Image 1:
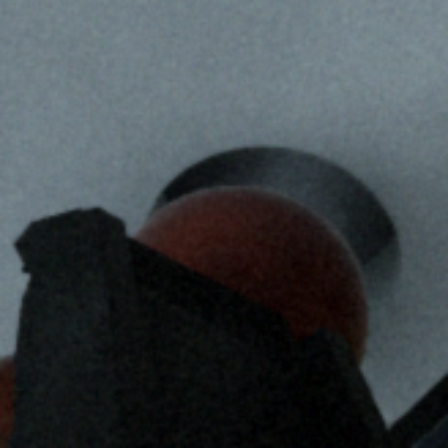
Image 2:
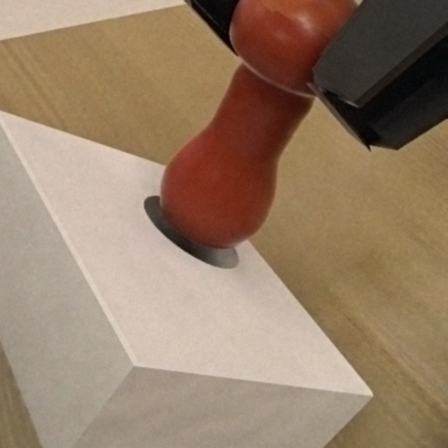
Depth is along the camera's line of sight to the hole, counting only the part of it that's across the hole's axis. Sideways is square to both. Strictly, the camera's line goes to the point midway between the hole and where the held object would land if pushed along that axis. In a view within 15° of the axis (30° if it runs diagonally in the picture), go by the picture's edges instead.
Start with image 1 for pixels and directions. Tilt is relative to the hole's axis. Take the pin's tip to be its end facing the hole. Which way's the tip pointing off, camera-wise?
Away from the camera.
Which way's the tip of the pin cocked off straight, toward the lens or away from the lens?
Away
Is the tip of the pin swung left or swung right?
It's swung right.
